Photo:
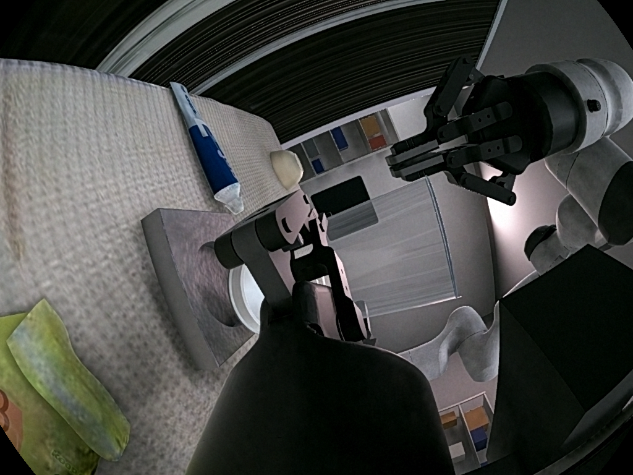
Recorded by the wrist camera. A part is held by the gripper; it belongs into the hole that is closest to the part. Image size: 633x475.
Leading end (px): [261, 290]
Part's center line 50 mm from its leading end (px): [309, 279]
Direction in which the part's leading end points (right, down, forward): [-0.85, 0.28, 0.45]
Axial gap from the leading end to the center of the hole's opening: 29.8 mm
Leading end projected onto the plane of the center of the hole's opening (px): [234, 299]
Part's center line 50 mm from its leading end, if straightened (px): [313, 271]

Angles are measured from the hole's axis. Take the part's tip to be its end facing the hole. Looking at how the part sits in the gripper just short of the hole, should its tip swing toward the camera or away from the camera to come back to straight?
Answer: Its tip should swing 15° toward the camera.

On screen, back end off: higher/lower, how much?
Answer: Lower, 4°

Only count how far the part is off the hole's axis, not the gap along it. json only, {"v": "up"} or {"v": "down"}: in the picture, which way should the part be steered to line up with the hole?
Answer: {"v": "up"}

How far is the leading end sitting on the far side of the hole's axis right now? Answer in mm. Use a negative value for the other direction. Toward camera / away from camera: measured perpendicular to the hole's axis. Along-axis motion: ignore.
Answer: 4.1
